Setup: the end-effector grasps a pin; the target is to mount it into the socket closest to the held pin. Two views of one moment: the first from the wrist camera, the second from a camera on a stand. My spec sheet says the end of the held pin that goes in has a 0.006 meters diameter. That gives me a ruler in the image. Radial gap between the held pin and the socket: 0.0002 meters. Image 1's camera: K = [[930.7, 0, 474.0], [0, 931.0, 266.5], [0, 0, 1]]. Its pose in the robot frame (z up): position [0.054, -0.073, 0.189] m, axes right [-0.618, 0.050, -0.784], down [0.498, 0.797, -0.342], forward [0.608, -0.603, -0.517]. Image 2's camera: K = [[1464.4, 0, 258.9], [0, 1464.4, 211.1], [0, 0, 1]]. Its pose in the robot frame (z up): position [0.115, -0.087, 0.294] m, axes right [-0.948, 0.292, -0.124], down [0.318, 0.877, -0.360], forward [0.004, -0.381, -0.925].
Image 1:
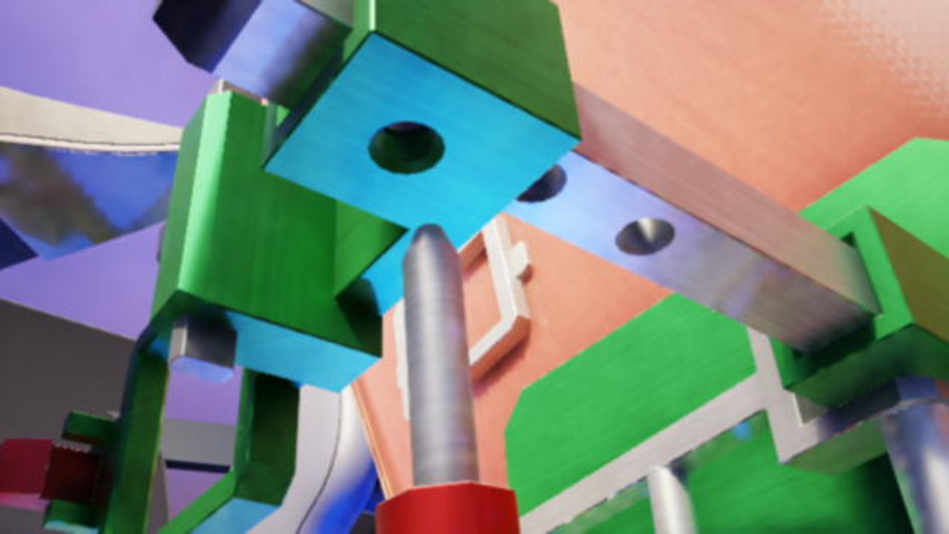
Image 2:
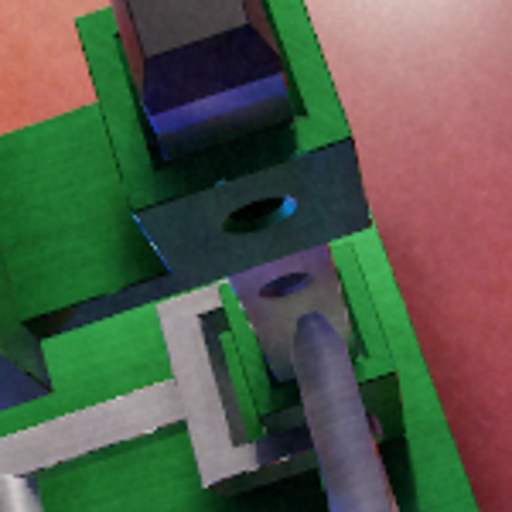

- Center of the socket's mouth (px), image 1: (406, 147)
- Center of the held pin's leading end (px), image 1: (429, 228)
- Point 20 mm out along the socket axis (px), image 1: (411, 294)
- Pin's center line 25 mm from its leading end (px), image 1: (445, 460)
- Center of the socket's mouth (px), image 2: (258, 213)
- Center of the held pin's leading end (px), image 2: (308, 314)
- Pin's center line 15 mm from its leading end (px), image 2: (345, 451)
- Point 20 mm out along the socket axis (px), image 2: (314, 383)
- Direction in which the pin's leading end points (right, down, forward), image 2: [-0.24, -0.92, 0.30]
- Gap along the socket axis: 12 mm
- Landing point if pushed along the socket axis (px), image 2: (274, 212)
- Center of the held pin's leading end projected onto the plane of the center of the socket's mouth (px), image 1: (424, 143)

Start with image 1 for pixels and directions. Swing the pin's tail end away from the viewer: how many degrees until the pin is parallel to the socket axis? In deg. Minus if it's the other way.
-5.2

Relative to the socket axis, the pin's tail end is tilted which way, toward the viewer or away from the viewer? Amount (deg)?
Away, 5.2°

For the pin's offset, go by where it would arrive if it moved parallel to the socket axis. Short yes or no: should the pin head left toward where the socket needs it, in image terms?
Yes

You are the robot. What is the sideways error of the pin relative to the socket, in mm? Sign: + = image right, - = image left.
+2 mm

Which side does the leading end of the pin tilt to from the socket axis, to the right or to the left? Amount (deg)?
Left, 1.1°

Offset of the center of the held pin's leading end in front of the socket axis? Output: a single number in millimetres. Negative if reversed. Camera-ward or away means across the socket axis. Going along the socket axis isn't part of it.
+1

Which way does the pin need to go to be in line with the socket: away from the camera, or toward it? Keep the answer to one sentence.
It needs to go away from the camera.
